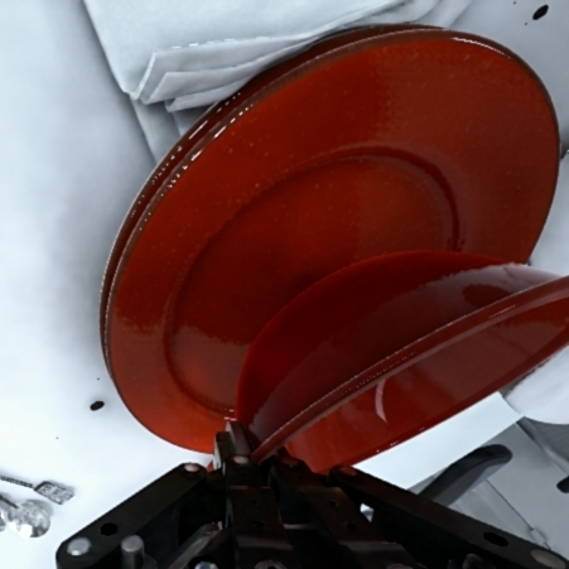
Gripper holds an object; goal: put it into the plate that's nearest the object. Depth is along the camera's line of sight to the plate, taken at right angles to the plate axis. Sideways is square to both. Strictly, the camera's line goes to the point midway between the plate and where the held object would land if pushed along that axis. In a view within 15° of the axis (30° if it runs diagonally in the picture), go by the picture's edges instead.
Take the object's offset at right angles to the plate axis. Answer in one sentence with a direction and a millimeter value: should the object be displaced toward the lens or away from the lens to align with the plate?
It should be displaced 18.0 mm away from the lens.
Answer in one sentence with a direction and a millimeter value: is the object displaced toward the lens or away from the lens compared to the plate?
It is displaced 18.0 mm toward the lens.
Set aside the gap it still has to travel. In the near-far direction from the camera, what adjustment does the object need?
Move it farther from the camera.
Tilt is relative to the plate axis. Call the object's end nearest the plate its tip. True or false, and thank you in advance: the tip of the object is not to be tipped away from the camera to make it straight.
False
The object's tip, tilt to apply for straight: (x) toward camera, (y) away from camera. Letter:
y
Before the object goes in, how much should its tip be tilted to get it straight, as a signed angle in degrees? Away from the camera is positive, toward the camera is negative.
+14°
